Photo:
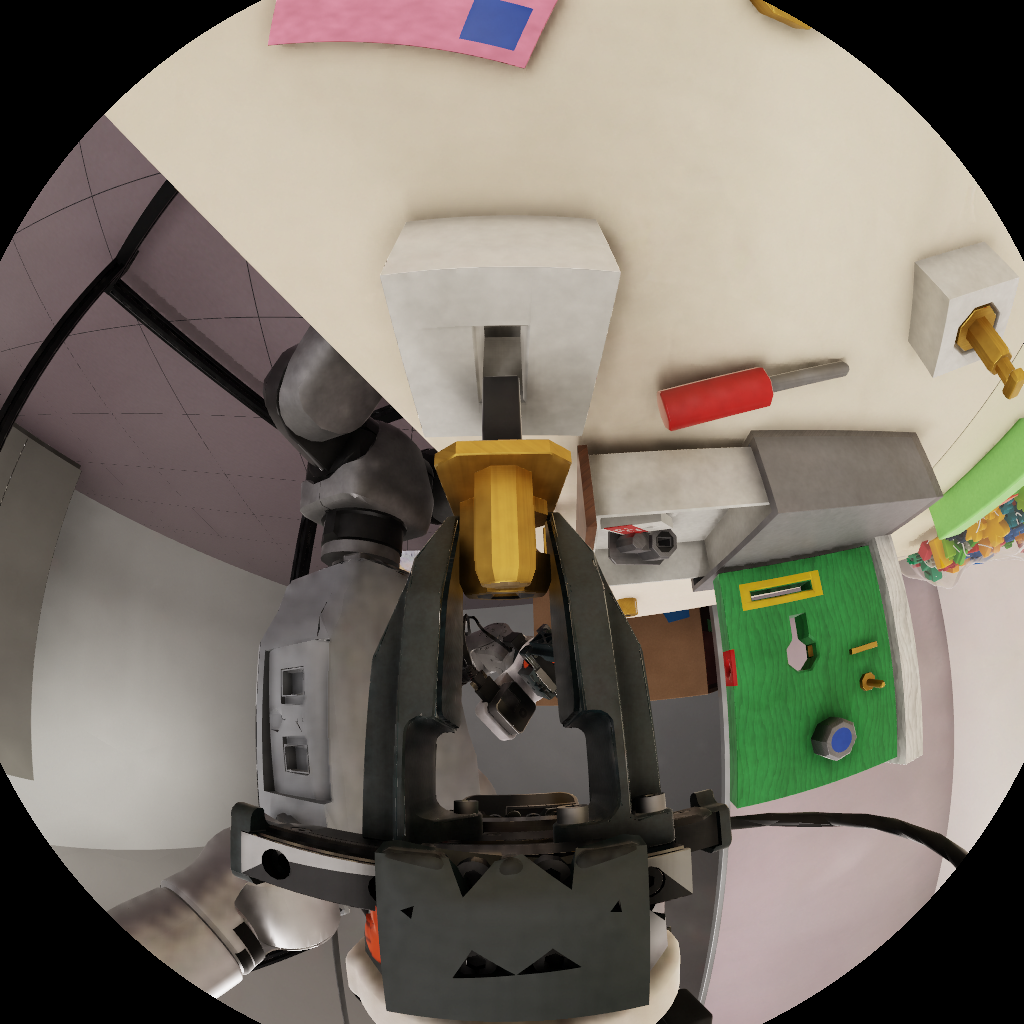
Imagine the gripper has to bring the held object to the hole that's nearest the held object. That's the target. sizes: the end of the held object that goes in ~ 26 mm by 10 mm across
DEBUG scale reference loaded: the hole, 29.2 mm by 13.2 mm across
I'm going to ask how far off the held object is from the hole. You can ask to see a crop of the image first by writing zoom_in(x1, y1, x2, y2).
zoom_in(270, 210, 760, 700)
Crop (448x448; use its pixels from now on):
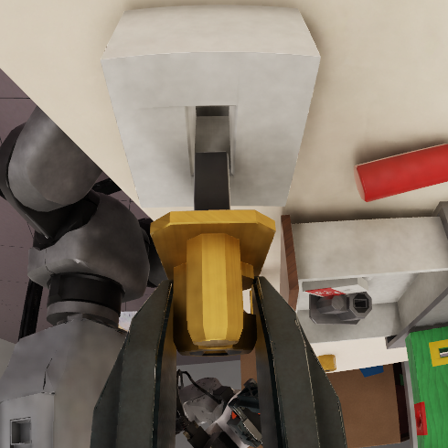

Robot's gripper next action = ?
Tilt the held object's rear end 7° closer to the camera, pivoting on its leading end. Shift the held object 10.3 mm closer to the camera. Then guide it straight in.

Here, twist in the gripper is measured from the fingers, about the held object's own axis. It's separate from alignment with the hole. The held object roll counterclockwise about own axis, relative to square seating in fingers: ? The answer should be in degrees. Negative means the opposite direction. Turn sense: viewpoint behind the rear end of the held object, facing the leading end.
-1
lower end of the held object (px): (211, 174)
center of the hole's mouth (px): (211, 144)
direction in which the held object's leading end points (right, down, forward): [-0.03, -0.95, 0.32]
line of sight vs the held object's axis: 55°
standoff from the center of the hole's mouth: 3.5 mm
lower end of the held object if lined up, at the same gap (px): (211, 152)
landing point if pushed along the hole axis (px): (211, 166)
